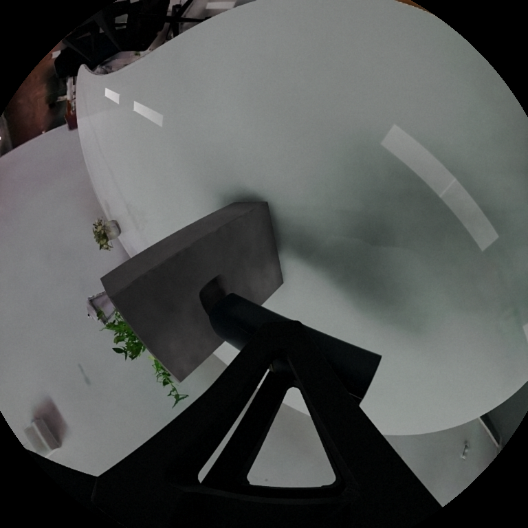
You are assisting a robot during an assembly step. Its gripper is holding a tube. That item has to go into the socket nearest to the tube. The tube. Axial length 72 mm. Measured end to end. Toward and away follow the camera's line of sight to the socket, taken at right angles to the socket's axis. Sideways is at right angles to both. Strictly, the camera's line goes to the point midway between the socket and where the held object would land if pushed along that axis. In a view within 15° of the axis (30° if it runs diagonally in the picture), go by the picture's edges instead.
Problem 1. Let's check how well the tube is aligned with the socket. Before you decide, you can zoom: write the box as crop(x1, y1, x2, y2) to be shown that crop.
crop(130, 240, 370, 480)
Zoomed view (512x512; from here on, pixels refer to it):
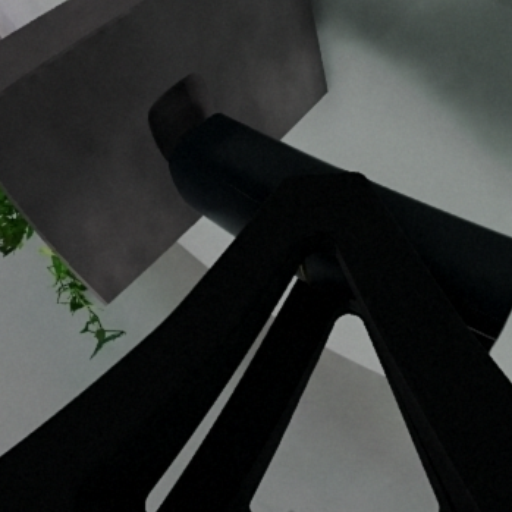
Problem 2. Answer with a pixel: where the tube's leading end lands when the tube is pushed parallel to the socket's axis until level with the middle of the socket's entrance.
(171, 144)
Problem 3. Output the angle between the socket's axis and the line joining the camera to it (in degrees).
43°
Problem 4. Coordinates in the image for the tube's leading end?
(205, 163)
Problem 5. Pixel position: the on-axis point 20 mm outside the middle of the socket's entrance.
(239, 147)
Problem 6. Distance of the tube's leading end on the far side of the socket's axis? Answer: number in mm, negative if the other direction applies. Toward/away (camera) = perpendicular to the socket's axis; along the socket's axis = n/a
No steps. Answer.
-0.6
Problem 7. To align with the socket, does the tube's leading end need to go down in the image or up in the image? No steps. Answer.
Up
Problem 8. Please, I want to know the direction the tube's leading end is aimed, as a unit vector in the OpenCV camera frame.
[-0.76, -0.23, 0.61]
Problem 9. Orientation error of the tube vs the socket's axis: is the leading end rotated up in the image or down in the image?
Up
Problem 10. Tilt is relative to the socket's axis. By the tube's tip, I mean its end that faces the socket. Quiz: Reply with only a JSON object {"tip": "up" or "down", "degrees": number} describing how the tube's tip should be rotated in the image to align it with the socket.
{"tip": "down", "degrees": 2}
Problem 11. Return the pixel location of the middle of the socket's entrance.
(185, 122)
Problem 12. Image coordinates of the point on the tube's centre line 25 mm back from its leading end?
(286, 209)
